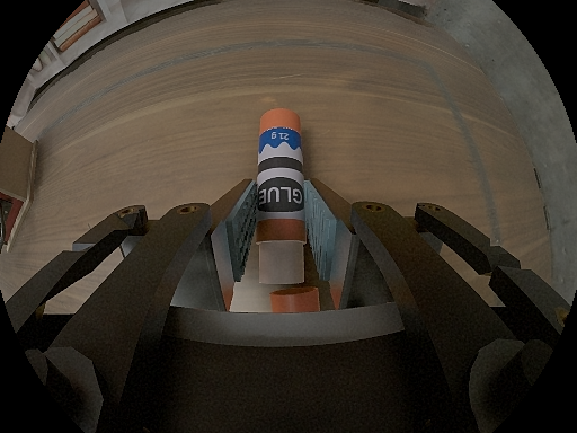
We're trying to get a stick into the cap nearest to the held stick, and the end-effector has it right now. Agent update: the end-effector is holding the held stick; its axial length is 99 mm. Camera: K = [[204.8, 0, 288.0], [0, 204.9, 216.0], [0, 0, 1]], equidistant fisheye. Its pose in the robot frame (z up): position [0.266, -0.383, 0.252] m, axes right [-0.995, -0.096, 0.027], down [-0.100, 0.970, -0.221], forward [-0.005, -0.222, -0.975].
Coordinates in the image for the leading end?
x=281, y=282

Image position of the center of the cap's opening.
x=293, y=290

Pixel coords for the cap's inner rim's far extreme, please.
x=293, y=288

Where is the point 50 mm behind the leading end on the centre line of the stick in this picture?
x=280, y=189

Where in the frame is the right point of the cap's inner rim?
x=315, y=288

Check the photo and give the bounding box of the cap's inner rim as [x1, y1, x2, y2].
[272, 287, 315, 294]

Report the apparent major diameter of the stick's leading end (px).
44 px

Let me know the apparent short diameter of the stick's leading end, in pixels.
4 px

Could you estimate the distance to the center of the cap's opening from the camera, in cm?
11.3 cm

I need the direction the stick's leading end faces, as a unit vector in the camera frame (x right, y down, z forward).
[0.02, 0.97, -0.23]

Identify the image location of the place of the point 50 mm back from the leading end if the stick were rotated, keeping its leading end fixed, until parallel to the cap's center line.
x=273, y=189

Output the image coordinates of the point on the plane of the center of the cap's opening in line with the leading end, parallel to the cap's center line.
x=283, y=293

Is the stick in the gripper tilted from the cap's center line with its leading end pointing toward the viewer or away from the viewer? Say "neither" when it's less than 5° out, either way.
neither

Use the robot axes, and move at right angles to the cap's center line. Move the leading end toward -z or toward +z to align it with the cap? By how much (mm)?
Hard to tell from this view: somewhere between 17.0 mm -z and 0.0 mm. I'd look again from closer, or from another side.

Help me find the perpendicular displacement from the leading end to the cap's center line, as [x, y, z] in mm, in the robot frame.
[-5.8, -1.1, -5.3]

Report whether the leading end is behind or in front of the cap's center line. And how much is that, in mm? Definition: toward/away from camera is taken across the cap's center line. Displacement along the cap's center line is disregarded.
Can't tell exactly from this view: somewhere between 13.0 mm in front and 5.0 mm behind. I'd look again from closer, or from another side.

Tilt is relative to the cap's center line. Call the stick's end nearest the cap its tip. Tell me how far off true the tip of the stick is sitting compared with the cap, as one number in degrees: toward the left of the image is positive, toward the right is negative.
5°

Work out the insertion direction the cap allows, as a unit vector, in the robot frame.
[-0.19, 0.98, 0.00]

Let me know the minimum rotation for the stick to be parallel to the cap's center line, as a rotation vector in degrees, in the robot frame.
[-1, 0, 5]
